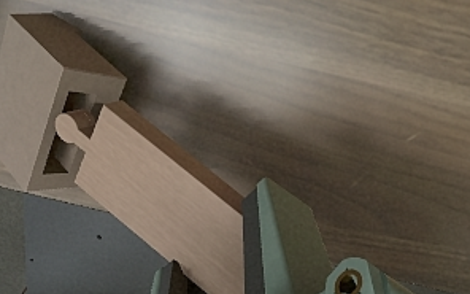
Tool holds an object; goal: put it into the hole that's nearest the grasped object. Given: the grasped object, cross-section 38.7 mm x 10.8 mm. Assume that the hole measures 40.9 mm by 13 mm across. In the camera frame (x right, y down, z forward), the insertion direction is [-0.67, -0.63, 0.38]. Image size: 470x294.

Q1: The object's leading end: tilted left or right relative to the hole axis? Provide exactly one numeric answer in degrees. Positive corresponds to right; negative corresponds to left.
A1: -7

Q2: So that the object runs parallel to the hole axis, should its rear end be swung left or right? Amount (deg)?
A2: 7 degrees left

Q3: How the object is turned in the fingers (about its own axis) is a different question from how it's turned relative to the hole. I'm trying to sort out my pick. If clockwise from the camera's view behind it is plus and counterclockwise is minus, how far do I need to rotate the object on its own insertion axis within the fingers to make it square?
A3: 2°

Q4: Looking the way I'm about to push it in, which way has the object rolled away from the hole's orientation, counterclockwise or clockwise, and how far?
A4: Counterclockwise, 5°.

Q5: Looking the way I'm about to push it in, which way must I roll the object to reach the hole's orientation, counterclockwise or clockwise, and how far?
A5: Clockwise, 5°.

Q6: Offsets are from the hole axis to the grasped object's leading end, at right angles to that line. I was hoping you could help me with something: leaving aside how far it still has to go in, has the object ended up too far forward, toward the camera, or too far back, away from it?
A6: forward

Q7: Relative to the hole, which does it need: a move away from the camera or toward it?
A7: away

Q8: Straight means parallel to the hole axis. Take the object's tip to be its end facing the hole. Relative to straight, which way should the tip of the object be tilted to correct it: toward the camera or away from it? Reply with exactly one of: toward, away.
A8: away

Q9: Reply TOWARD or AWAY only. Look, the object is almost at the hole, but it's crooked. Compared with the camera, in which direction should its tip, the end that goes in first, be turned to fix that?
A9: AWAY

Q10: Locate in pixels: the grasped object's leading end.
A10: (65, 117)

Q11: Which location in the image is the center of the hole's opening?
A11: (68, 135)

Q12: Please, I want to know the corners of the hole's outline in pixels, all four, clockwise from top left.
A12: (68, 91), (96, 94), (68, 172), (42, 174)

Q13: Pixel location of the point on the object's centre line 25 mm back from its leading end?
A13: (112, 155)

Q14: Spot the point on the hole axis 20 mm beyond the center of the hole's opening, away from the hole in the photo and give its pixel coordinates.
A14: (94, 163)

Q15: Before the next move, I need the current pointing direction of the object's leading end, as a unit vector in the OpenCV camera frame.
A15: [-0.78, -0.62, 0.10]

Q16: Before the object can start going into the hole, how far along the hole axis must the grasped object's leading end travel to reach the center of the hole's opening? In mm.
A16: 3 mm

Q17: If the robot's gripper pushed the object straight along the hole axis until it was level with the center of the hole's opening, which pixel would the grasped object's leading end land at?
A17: (62, 113)
